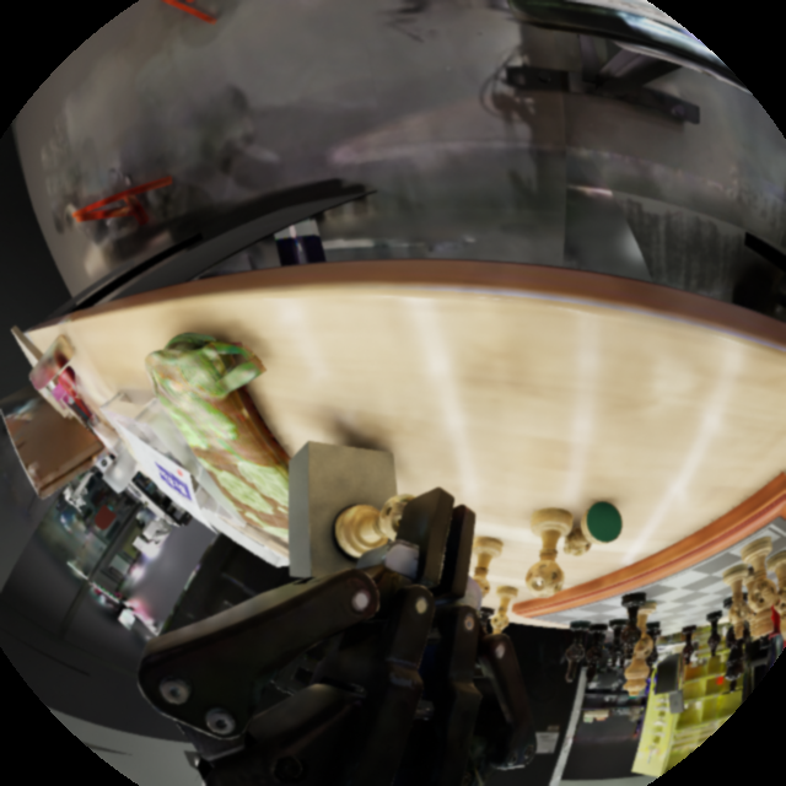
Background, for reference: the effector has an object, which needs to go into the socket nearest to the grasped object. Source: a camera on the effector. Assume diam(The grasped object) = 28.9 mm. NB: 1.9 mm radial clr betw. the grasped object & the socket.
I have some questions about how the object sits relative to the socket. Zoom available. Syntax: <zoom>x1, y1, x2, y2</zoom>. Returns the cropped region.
<zoom>290, 490, 430, 630</zoom>
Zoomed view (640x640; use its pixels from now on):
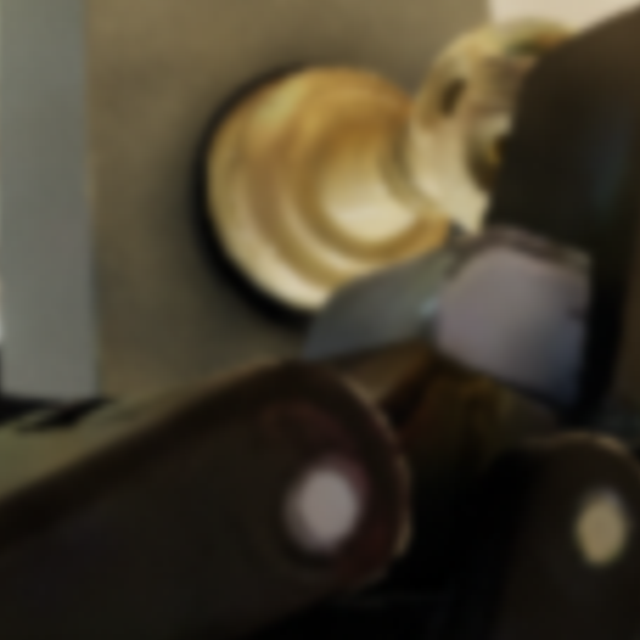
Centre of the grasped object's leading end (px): (318, 191)
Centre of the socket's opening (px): (324, 205)
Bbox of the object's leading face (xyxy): [206, 75, 422, 310]
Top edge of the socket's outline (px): (292, 76)
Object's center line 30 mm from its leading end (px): (458, 153)
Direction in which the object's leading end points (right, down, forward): [-0.56, 0.47, 0.68]
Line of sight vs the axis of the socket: 28.1 deg
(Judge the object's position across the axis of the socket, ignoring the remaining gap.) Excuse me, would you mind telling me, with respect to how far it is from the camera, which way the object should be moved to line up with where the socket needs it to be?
Farther from the camera
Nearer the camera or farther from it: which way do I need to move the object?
Farther from it.
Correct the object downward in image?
Yes
